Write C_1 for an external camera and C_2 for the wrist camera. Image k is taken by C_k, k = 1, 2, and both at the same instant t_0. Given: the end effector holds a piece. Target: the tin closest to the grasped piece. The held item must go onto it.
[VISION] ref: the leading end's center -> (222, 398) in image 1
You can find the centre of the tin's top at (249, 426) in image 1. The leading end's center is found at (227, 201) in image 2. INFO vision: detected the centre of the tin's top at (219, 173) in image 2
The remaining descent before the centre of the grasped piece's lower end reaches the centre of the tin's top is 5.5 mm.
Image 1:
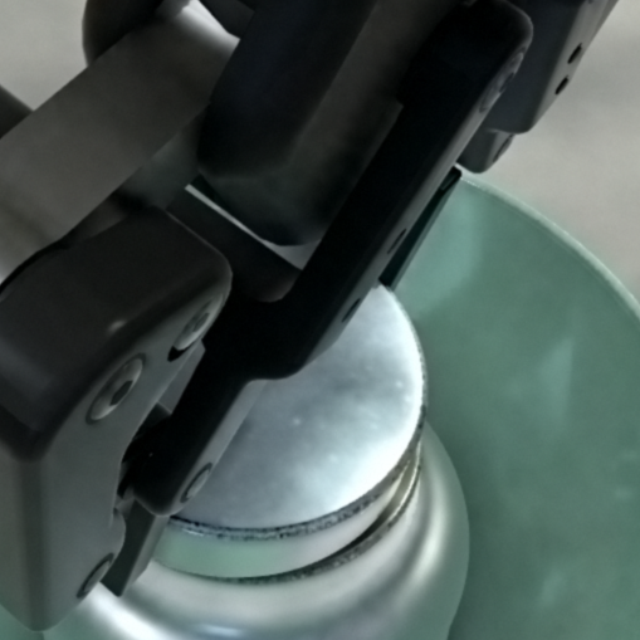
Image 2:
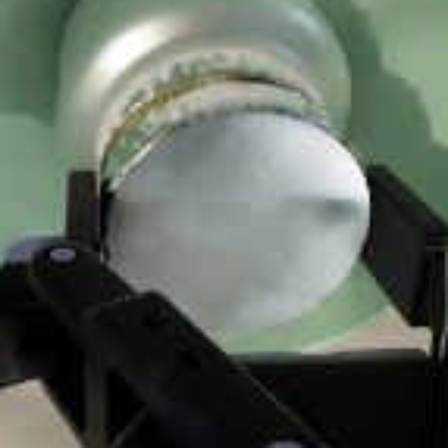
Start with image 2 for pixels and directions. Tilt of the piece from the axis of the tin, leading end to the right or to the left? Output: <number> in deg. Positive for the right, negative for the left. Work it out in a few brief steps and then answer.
Leading end at (227, 201)
10 mm back along its center line: (235, 223)
If it were straight, that would be at (235, 228)
The difference has a component of 1.7 px to the right
At about 4.32 px/mm, that's 1.7 / 4.32 = 0.4 mm
Its back end leans asin(0.4 / 10) = 2° that way, so its leading end points to the left
=> -2

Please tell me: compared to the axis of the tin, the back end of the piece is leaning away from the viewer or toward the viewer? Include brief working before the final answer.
If it were straight, the piece would be seen about 41° from end-on
It's seen about 33° from end-on
Its back end leans 41 - 33 = 8° toward the viewer, so its leading end points away from the viewer
=> Toward

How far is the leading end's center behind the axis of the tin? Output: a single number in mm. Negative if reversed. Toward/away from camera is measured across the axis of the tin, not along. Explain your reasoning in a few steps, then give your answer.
Image 2: leading end at (227, 201), tin at (219, 173)
Image 1: leading end at (222, 398), tin at (249, 426)
Let g be the gap along the axis, d the offset away from image 2's camera, and s the offset to the right in image 2
s ≈ 0.0 mm
In image 2 it looks 7.3 mm out along the axis: 0.63 g + 0.78 d = 7.3
In image 1 it looks -4.7 mm across the axis (right is positive): -0.96 d - 0.28 s = -4.7
Solving: g = 5.5 mm, d = 4.9 mm
=> 4.9
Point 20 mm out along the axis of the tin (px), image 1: (253, 351)
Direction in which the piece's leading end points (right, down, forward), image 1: [-0.12, 0.62, 0.77]
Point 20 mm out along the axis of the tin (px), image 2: (235, 227)
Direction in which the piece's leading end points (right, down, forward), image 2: [-0.05, -0.45, 0.89]
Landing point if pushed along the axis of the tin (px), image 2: (223, 187)
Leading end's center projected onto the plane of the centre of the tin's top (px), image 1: (222, 418)
